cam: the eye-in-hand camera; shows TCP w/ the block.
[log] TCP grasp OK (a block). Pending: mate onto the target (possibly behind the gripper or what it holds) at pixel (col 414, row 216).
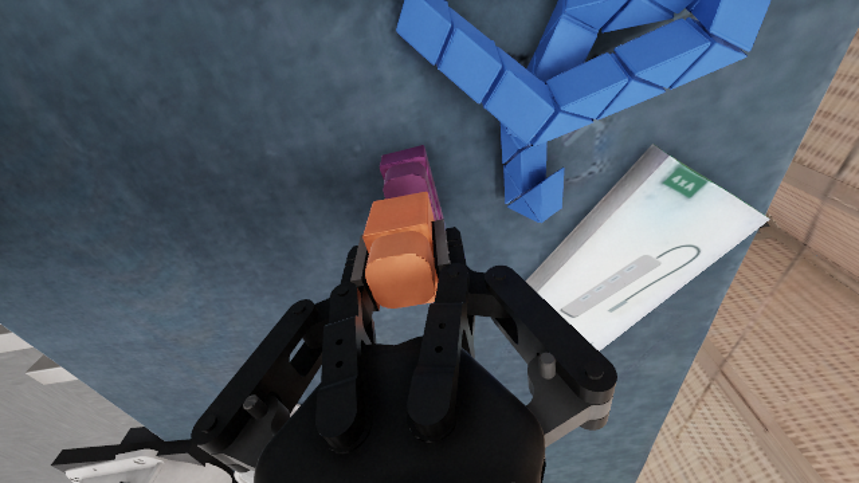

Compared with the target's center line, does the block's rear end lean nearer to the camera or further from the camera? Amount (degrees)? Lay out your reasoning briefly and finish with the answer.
Leading end at (413, 244)
50 mm back along its center line: (410, 300)
If it were straight, that would be at (412, 307)
The difference has a component of 6.4 px nearer to the camera
At about 1.46 px/mm, that's 6.4 / 1.46 = 4.4 mm
Its rear end leans asin(4.4 / 50) = 5° that way, so its leading end points further from the camera
Answer: 5° nearer
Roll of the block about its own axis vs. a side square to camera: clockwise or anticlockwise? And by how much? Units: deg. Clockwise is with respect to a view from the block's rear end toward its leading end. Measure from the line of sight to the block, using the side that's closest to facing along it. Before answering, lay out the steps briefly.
Across its leading end, its midline runs from (388, 249) to (439, 239)
Square to the camera, that would run from (387, 242) to (439, 245)
So it's rolled about 16° anticlockwise
Answer: 16° anticlockwise
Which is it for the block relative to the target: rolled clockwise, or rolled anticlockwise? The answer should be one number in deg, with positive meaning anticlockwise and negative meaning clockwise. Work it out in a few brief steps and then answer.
Across its leading end, its midline runs from (388, 249) to (439, 239)
Matched to the target, that would run from (388, 249) to (438, 238)
So it's rolled about 2° clockwise
Answer: -2
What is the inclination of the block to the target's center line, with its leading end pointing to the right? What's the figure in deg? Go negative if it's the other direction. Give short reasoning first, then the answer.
Leading end at (413, 244)
50 mm back along its center line: (410, 300)
If it were straight, that would be at (412, 307)
The difference has a component of 1.9 px to the left
At about 2.11 px/mm, that's 1.9 / 2.11 = 0.9 mm
Its rear end leans asin(0.9 / 50) = 1° that way, so its leading end points to the right
Answer: 1
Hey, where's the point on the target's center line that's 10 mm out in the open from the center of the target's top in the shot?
(414, 225)
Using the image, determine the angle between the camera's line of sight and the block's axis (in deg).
32
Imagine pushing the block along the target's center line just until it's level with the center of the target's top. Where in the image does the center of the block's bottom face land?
(413, 216)
